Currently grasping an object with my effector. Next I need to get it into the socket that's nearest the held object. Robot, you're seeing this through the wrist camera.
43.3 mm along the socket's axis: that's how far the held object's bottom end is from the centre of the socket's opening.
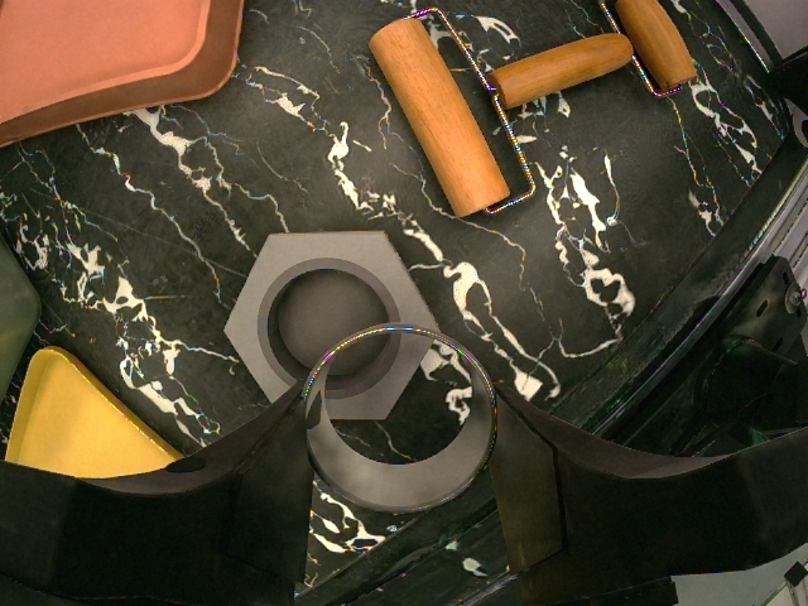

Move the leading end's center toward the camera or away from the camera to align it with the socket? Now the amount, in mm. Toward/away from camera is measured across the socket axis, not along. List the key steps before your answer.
Leading end at (398, 397), socket at (327, 331)
Gap along the axis ≈ 43.3 mm
Pushed straight in, it lands at (396, 360)
Its miss has a component of 12.6 px away from the camera
Scale that way ≈ 2.02 px/mm
Offset = 12.6 / 2.02 = 6.2 mm
So: 6.2 mm toward
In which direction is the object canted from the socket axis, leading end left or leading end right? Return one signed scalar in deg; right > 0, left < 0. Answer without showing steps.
3
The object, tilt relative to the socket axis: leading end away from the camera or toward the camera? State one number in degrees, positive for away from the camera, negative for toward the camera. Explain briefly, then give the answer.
If it were straight, the object would be seen about 24° from end-on
It's seen about 15° from end-on
Its tail end leans 24 - 15 = 9° toward the camera, so its leading end points away from the camera
So: 9
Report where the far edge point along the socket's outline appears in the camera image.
(316, 388)
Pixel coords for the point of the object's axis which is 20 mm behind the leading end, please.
(398, 412)
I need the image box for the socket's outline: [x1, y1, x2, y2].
[267, 268, 390, 390]
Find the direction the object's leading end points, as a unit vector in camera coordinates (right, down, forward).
[-0.02, -0.03, 1.00]
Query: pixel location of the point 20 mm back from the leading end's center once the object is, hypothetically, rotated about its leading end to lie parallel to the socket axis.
(399, 420)
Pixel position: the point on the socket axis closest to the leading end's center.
(310, 361)
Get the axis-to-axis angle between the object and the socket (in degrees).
9
